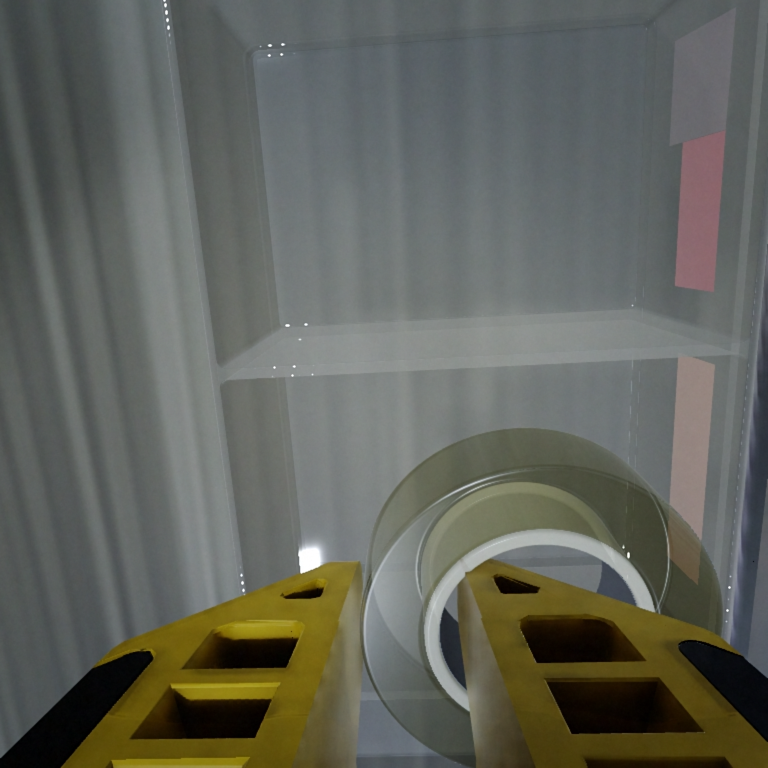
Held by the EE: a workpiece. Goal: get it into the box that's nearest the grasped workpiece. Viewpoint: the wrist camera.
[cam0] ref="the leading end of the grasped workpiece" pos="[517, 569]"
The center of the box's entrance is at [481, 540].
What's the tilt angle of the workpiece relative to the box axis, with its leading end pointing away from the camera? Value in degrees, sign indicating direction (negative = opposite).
-1
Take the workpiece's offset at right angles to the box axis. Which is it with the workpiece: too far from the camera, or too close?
Too far from the camera, 2.8 mm.
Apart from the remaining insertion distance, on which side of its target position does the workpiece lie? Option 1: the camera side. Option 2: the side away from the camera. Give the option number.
2
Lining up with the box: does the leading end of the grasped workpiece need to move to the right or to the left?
Left
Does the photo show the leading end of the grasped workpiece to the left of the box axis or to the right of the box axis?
Right
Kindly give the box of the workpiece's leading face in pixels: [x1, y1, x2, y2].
[366, 426, 670, 696]
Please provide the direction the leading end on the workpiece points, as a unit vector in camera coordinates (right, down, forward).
[0.03, -0.25, 0.97]
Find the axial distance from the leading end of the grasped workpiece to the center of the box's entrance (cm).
0.81 cm
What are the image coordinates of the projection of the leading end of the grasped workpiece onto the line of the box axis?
[487, 562]
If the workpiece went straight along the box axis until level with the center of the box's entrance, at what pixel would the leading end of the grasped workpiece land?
[509, 546]
